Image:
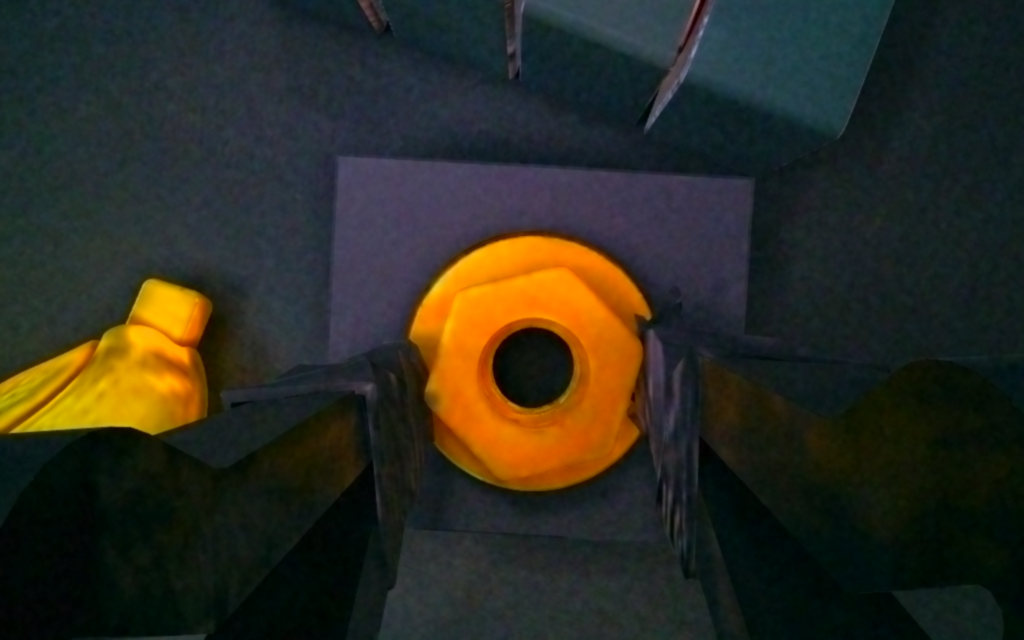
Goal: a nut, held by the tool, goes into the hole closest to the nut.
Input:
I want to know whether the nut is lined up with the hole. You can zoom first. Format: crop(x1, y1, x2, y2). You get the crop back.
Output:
crop(440, 130, 890, 580)
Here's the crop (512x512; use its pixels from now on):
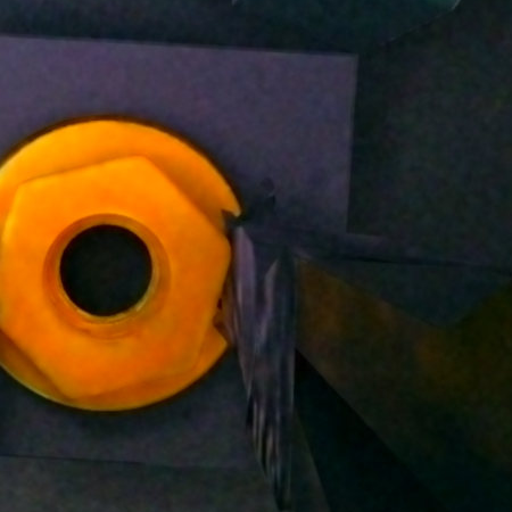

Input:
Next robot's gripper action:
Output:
It's lined up and straight, so guide it straight in.
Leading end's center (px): (106, 265)
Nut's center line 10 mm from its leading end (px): (106, 275)
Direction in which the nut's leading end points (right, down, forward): [0.02, -0.05, 1.00]

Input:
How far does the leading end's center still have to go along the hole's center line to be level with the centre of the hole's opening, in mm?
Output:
Hard to tell from nearly end-on: probably 0 to 9 mm. A look from the side would settle it.
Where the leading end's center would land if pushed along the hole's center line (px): (105, 262)
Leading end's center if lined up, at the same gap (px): (105, 263)
